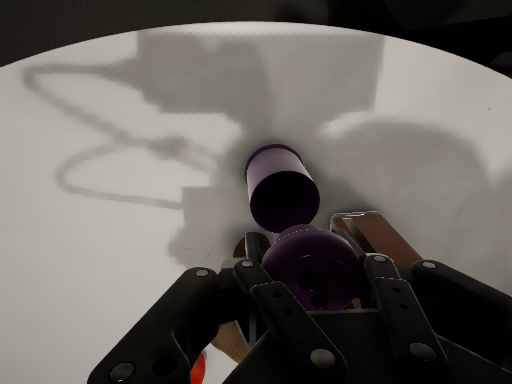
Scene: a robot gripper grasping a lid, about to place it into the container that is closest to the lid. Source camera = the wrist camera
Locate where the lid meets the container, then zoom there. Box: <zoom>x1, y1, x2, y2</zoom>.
<zoom>210, 150, 370, 310</zoom>
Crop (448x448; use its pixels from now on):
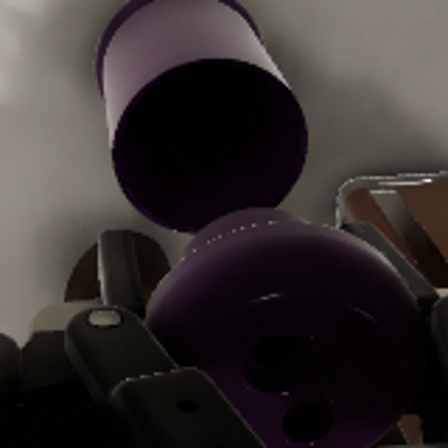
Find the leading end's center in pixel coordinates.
(254, 275)
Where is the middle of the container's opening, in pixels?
(210, 150)
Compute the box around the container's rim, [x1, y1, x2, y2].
[119, 65, 301, 228]
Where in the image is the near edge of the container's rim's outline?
(182, 71)
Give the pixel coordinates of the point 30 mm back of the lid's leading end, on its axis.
(291, 390)
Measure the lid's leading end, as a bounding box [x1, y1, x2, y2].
[176, 207, 331, 338]
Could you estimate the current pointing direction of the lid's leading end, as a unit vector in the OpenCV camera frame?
[-0.05, -0.41, 0.91]
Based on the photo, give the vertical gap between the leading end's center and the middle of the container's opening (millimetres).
32.7 mm
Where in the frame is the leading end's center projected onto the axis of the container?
(240, 232)
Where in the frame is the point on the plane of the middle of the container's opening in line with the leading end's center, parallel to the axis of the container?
(223, 188)
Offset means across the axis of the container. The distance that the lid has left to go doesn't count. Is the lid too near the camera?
No
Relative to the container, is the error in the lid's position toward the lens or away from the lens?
Away from the lens
